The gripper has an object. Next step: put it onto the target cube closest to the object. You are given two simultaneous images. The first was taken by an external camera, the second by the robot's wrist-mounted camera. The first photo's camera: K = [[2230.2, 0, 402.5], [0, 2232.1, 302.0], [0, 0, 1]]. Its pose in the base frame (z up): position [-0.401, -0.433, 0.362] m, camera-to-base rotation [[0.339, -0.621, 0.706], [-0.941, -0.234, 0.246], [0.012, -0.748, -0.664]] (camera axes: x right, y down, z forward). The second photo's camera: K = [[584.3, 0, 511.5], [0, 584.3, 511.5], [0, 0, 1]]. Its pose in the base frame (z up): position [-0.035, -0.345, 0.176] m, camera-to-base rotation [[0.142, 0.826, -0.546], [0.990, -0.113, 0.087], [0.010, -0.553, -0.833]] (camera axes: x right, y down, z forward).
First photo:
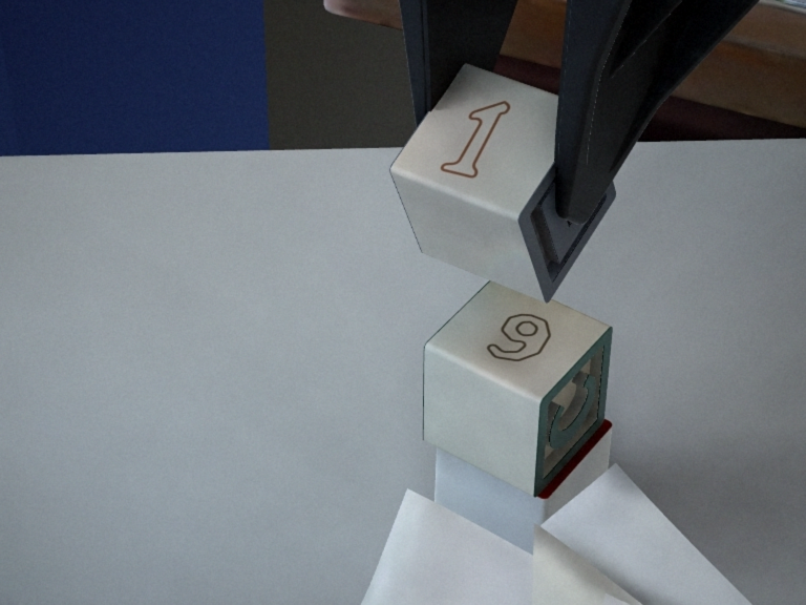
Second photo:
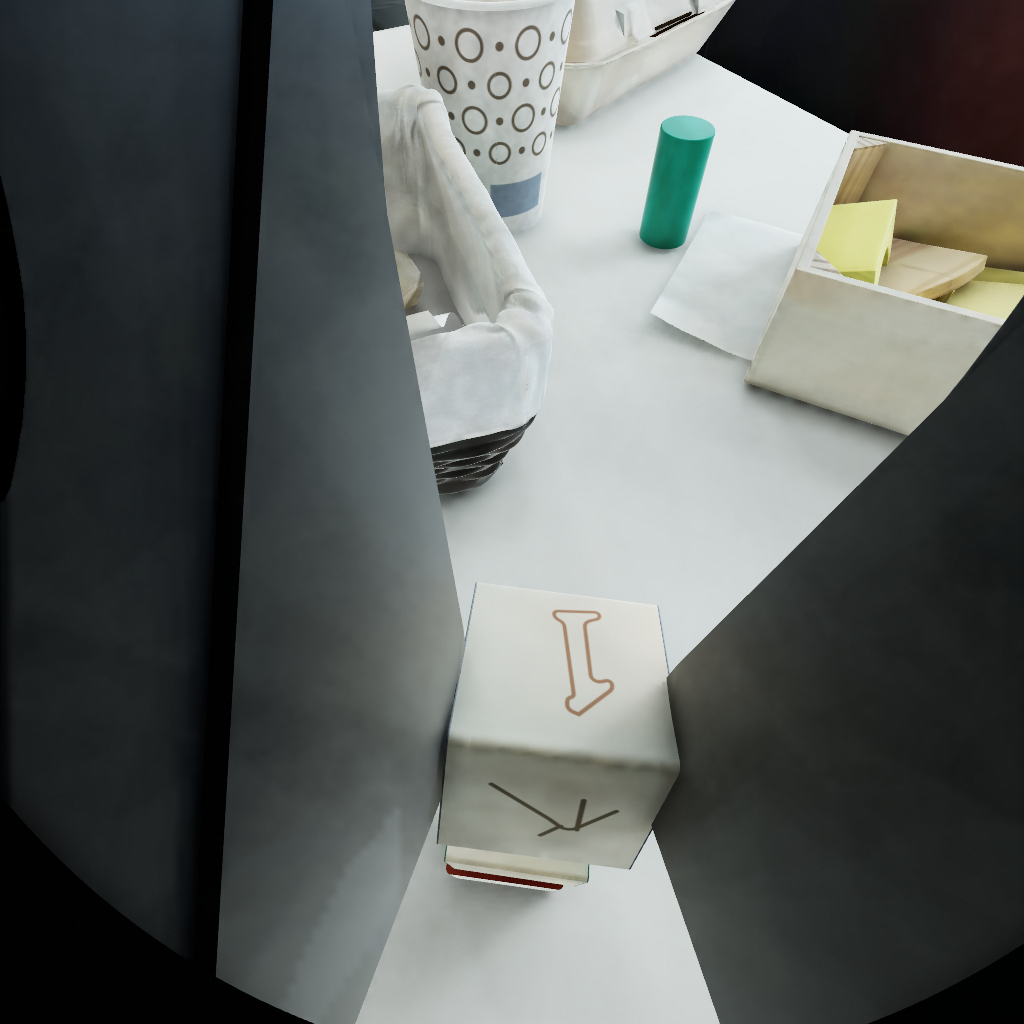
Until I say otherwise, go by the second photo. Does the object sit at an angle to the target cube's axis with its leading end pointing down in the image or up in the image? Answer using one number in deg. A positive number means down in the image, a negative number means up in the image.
+19

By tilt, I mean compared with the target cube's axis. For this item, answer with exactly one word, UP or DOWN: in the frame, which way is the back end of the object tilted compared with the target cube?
UP

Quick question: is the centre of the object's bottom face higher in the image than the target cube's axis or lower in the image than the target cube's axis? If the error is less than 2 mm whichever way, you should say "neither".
neither
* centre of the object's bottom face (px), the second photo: (536, 770)

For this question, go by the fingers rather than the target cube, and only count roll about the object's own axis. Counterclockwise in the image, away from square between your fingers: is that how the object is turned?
Yes
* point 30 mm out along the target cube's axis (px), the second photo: (528, 767)
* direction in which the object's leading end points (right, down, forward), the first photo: [0.22, 0.53, 0.82]

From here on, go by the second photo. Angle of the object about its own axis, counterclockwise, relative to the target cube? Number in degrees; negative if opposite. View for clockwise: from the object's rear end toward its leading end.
+1
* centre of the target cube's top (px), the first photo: (519, 334)
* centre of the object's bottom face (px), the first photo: (519, 225)
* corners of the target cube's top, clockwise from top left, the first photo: (422, 344), (497, 271), (614, 324), (541, 401)
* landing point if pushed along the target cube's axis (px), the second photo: (530, 795)
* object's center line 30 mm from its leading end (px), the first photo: (493, 140)
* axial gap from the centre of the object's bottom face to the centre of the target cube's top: 29.9 mm
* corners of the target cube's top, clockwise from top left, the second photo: (466, 715), (596, 732), (589, 883), (442, 861)

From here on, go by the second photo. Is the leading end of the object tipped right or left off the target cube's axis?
left

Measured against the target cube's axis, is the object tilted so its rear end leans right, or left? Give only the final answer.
right
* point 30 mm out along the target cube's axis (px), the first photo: (525, 228)
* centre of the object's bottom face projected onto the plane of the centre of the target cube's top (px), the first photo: (513, 331)
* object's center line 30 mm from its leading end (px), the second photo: (560, 661)
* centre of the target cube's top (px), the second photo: (523, 793)
